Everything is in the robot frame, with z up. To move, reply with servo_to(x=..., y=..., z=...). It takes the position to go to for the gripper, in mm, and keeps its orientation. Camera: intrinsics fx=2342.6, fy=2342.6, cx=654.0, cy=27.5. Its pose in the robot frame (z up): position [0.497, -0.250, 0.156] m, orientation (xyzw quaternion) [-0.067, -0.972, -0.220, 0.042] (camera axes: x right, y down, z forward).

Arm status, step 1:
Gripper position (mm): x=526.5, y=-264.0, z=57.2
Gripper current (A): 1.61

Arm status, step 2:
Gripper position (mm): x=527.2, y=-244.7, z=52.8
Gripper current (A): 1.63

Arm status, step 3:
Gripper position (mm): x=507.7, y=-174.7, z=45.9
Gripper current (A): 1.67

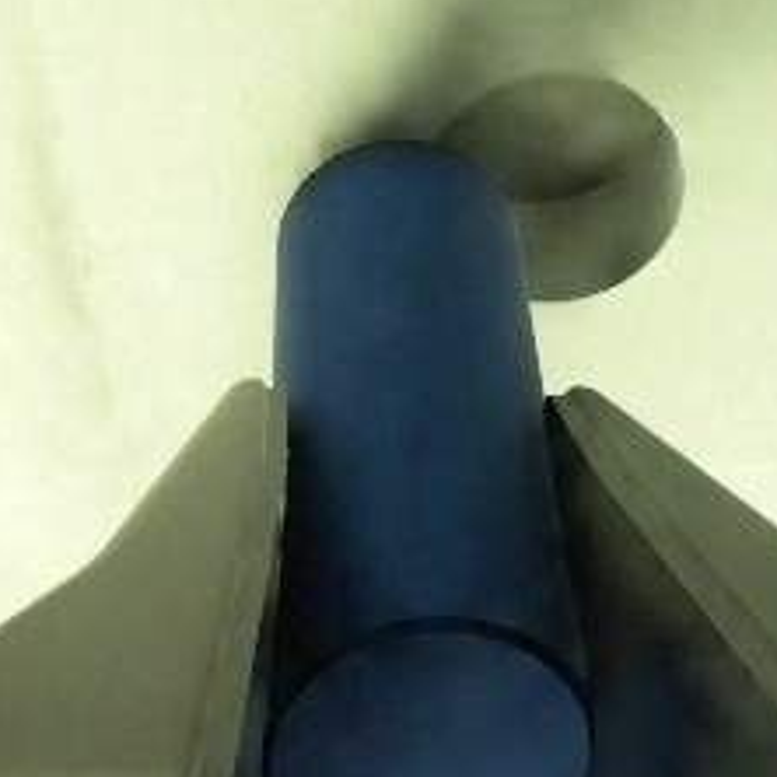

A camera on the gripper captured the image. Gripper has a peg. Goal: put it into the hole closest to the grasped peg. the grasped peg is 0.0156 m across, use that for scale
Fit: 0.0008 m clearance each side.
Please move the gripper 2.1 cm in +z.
servo_to(x=507.7, y=-174.7, z=66.9)
